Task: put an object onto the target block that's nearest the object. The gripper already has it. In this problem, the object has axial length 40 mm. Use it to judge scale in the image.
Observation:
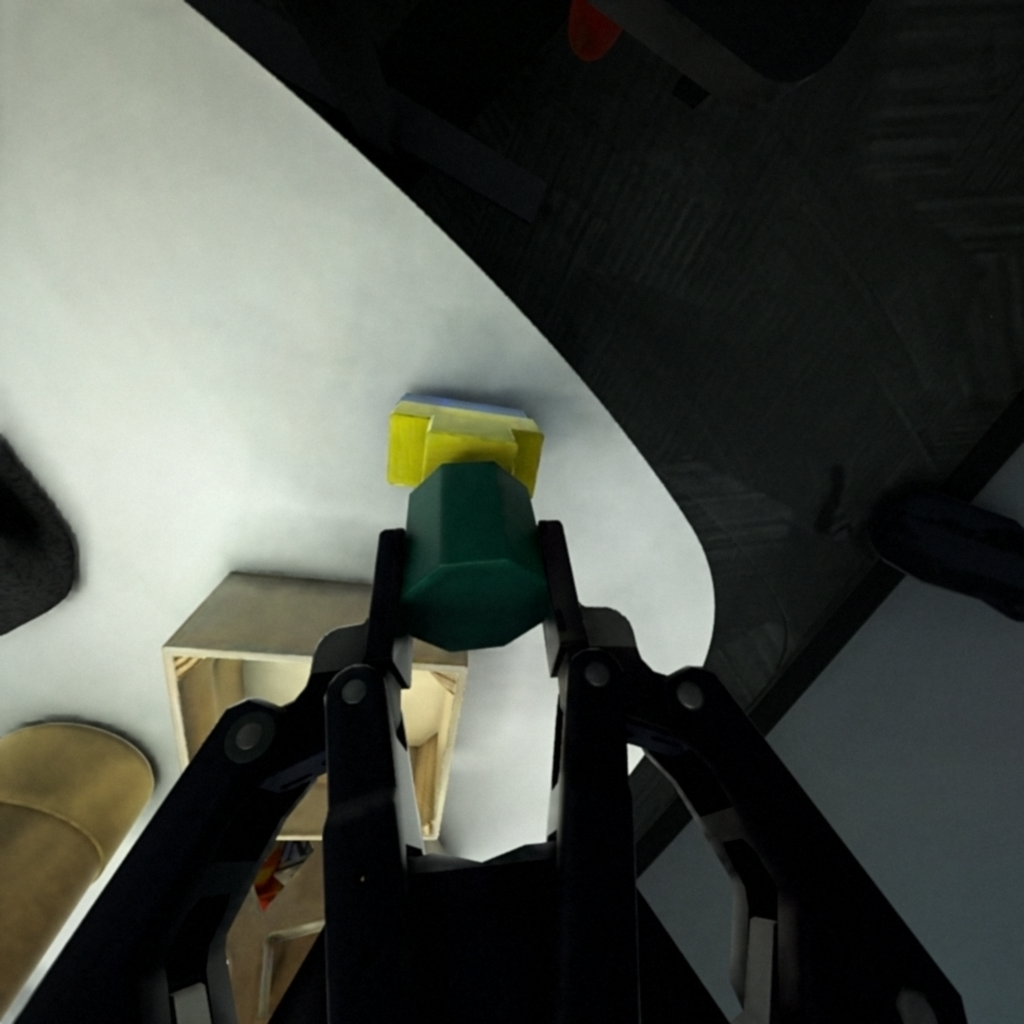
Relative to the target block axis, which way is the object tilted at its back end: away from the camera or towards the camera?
Away
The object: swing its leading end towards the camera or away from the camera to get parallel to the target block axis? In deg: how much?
17.6° away
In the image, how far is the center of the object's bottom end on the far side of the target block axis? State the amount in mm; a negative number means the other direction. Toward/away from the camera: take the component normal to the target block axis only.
6.7
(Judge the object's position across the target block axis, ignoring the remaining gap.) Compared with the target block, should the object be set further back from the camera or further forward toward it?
Further forward
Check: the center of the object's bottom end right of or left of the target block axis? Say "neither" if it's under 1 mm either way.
neither
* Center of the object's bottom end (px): (469, 508)
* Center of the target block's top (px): (467, 480)
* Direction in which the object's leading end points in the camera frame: [-0.11, -0.66, 0.75]
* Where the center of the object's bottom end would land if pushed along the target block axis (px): (469, 498)
